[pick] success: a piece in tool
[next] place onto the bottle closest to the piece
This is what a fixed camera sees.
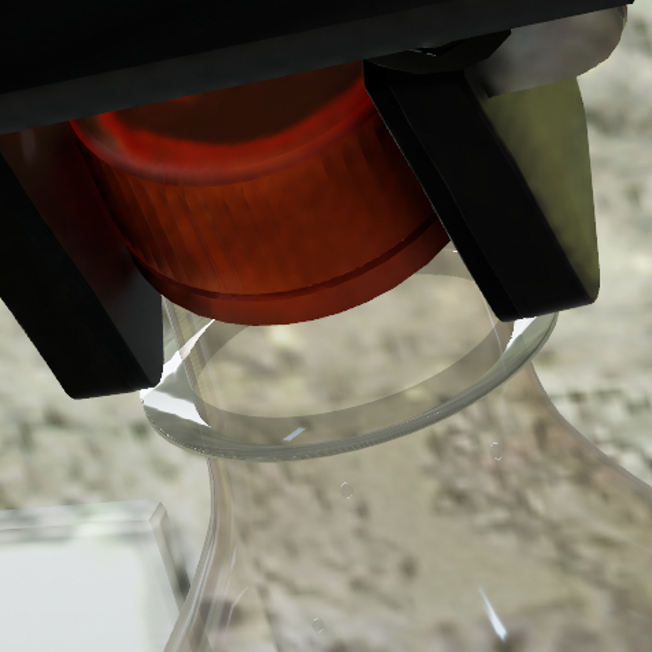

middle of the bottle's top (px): [345, 330]
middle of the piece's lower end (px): [306, 169]
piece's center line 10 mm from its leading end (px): [267, 85]
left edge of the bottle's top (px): [137, 393]
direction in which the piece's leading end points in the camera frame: [0.28, 0.61, 0.74]
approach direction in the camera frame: [0.25, 0.86, 0.43]
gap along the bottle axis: 13.6 mm
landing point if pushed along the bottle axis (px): [353, 325]
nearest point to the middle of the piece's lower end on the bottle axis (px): [298, 174]
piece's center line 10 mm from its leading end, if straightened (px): [271, 52]
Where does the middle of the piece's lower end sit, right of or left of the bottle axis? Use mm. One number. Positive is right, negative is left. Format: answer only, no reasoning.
0.7
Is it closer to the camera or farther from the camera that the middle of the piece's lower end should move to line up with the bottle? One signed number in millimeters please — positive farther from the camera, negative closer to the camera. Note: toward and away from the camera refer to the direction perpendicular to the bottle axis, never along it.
-0.4
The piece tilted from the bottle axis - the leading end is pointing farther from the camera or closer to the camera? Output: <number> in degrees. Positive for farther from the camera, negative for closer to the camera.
22
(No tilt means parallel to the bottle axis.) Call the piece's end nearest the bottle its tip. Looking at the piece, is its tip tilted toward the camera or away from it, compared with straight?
away
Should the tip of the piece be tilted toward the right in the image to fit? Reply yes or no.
no
